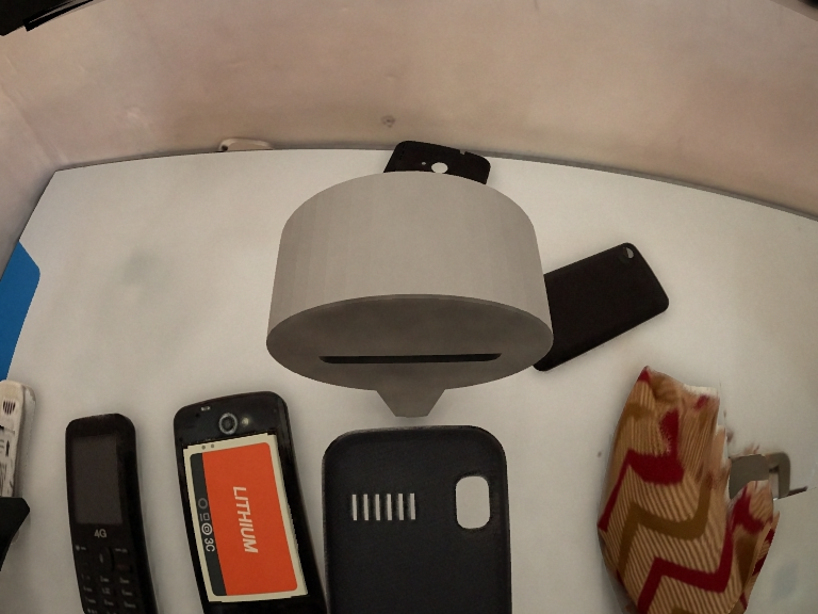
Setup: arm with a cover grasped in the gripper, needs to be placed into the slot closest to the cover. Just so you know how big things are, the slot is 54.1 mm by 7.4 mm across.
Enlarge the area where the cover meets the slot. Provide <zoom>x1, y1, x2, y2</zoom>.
<zoom>170, 164, 620, 614</zoom>
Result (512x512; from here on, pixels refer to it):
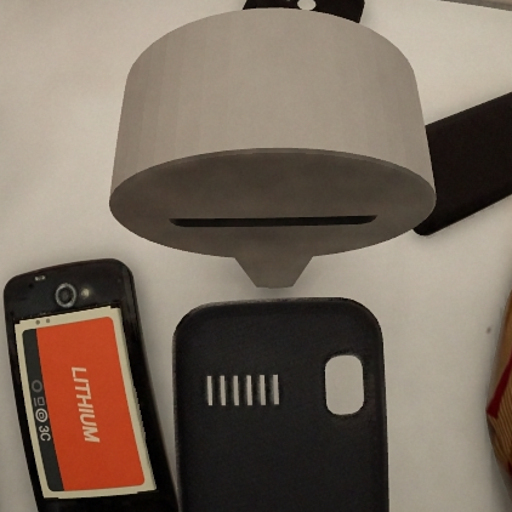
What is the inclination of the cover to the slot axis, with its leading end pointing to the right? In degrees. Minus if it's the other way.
-1
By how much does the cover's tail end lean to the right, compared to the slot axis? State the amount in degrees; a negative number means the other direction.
+1
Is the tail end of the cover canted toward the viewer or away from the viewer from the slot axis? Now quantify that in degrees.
away, 5 degrees
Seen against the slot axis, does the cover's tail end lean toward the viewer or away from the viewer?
away
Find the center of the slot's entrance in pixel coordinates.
(273, 222)
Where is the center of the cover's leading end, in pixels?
(275, 298)
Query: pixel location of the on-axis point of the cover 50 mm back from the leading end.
(283, 487)
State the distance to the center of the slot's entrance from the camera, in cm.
12.7 cm
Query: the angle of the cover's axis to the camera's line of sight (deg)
86 degrees
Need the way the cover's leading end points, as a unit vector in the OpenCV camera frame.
[-0.04, -0.94, 0.34]
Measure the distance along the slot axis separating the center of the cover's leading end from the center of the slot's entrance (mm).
19.9 mm
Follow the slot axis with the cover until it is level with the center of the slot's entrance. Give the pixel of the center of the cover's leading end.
(274, 224)
